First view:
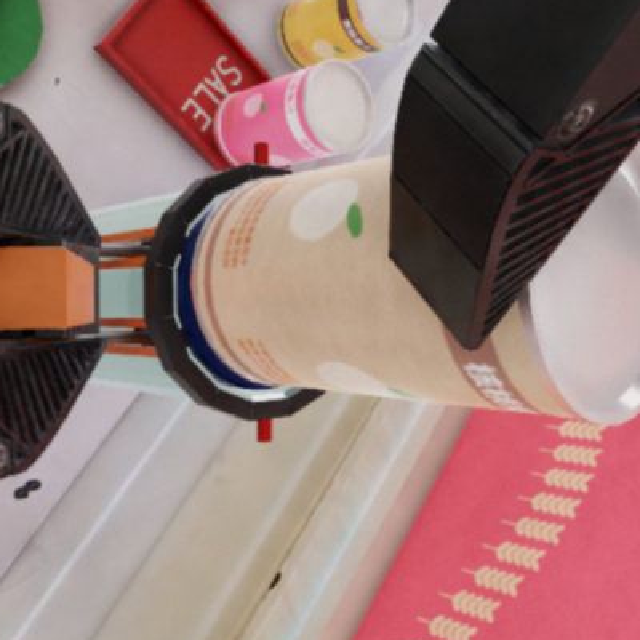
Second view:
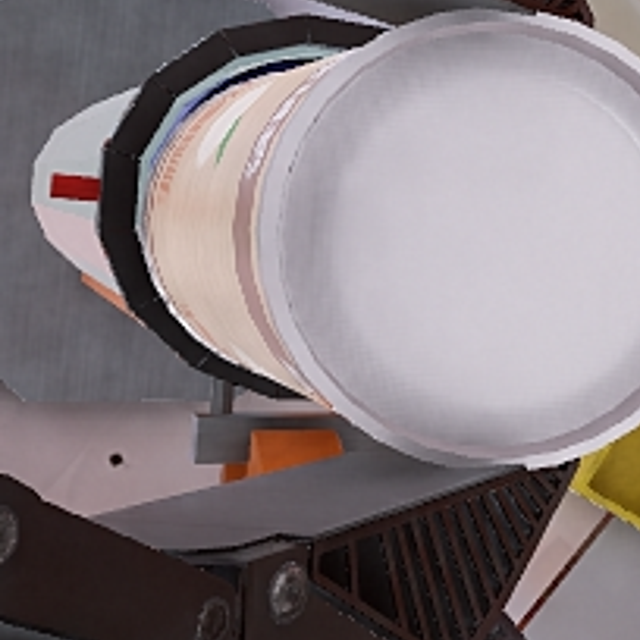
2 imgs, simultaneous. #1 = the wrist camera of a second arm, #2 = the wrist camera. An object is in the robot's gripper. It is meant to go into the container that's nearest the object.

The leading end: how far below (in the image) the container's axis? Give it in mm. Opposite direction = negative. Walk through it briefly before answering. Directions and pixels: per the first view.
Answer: Leading end at (280, 281), container at (270, 291)
Gap along the axis ≈ 9.7 mm
Pushed straight in, it lands at (261, 282)
Its miss has a component of 9.7 px toward the top of the picture
Scale that way ≈ 3.29 px/mm
Offset = 9.7 / 3.29 = 2.9 mm
=> -2.9
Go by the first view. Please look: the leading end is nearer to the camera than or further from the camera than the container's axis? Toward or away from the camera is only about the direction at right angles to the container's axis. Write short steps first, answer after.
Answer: The first view: leading end at (280, 281), container at (270, 291)
The second view: leading end at (327, 227), container at (332, 211)
Let g be the gap along the axis, d the offset away from the first view's camera, and s the offset downward in the first view
s ≈ -3.0 mm
In the first view it looks 3.3 mm out along the axis: 0.6 g + 0.8 d + 0.01 s = 3.3
In the second view it looks 3.3 mm across the axis (down is positive): -1.0 d - 0.05 s = 3.3
Solving: g = 9.8 mm, d = -3.2 mm
=> nearer
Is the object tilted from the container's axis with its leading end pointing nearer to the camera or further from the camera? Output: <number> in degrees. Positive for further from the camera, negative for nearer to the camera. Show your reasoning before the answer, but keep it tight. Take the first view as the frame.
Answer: If it were straight, the object would be seen about 38° from end-on
It's seen about 38° from end-on
Its rear end leans 38 - 38 = 0°
=> 0
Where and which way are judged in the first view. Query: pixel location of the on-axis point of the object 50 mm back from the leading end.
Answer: (406, 277)
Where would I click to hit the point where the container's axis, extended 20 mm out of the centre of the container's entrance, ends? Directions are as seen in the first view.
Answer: (312, 290)
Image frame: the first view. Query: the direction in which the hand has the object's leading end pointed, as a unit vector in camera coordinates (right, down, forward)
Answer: [-0.70, 0.01, 0.72]
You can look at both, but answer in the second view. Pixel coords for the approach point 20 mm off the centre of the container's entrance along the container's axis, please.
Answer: (357, 213)
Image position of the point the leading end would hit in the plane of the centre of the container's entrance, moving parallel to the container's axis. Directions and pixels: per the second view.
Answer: (315, 226)
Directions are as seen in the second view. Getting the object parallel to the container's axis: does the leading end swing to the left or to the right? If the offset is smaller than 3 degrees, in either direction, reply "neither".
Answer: neither
